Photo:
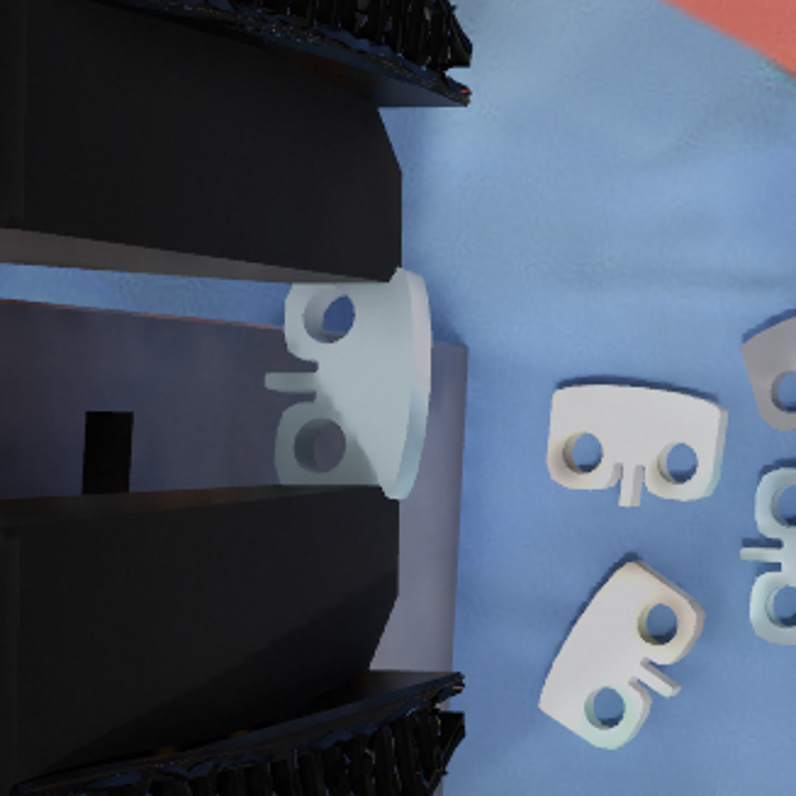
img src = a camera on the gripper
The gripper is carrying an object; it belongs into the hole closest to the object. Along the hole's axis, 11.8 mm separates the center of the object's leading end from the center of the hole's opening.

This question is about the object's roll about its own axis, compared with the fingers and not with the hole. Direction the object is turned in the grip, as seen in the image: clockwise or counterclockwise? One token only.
clockwise
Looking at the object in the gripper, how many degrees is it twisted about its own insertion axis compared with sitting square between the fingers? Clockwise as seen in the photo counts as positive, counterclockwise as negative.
7°
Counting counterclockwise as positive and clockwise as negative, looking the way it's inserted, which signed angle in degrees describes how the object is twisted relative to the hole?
-6°
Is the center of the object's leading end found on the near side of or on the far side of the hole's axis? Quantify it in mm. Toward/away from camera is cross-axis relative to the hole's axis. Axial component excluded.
Far side, 3 mm
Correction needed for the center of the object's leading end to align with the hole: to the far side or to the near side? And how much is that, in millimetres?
Near side, 3 mm
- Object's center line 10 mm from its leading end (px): (393, 383)
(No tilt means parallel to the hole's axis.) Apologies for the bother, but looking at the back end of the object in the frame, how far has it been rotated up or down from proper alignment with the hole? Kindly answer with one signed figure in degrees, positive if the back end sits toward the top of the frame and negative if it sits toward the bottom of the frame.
+2°
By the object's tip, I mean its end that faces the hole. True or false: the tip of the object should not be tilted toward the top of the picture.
False
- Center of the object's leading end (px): (274, 382)
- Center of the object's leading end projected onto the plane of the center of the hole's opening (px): (135, 377)
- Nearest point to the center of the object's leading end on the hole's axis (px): (244, 555)
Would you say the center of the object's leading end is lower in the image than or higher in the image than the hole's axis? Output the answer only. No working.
Higher
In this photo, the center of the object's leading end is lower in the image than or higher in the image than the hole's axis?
Higher
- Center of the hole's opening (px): (102, 548)
